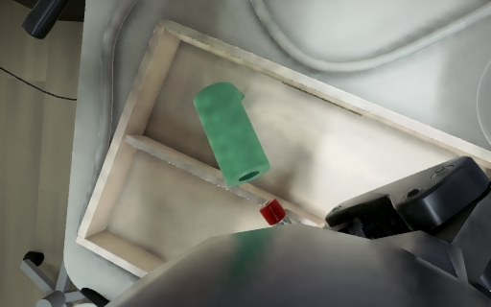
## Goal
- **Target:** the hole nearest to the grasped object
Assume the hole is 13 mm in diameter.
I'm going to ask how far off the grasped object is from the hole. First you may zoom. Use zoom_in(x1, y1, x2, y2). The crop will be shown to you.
zoom_in(210, 140, 310, 240)
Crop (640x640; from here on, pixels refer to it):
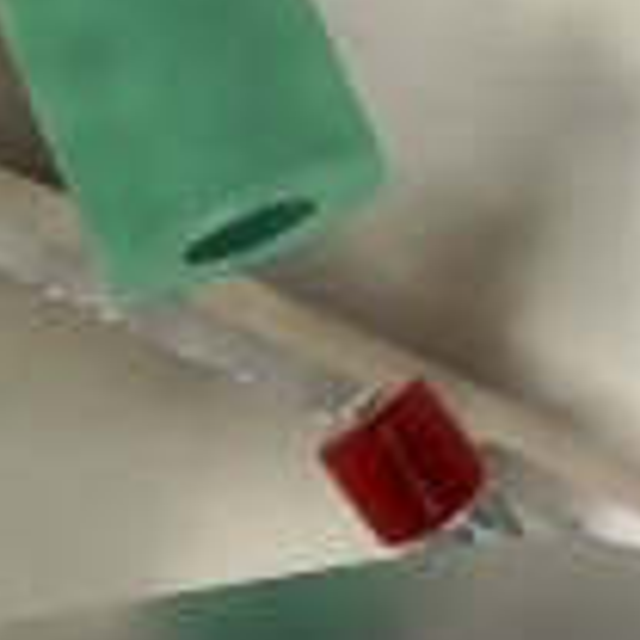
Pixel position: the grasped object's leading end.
(358, 401)
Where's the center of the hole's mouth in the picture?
(250, 232)
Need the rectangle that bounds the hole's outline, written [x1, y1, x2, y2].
[183, 198, 317, 264]
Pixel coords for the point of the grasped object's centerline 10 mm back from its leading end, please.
(427, 493)
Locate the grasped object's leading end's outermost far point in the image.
(350, 394)
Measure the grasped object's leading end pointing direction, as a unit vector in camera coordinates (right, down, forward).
[-0.60, -0.80, 0.00]
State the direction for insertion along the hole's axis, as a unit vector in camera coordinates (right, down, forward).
[-0.38, -0.88, 0.29]
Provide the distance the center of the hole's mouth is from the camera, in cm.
17.2 cm
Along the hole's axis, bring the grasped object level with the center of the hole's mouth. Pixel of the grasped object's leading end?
(279, 220)
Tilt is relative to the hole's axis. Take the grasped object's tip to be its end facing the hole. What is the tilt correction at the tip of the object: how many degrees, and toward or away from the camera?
17° away from the camera
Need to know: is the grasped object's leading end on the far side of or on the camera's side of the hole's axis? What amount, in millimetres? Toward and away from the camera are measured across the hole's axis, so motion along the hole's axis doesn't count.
Unclear from this view: somewhere between 2 mm to the camera's side and 9 mm to the far side. A closer look or another angle would help.
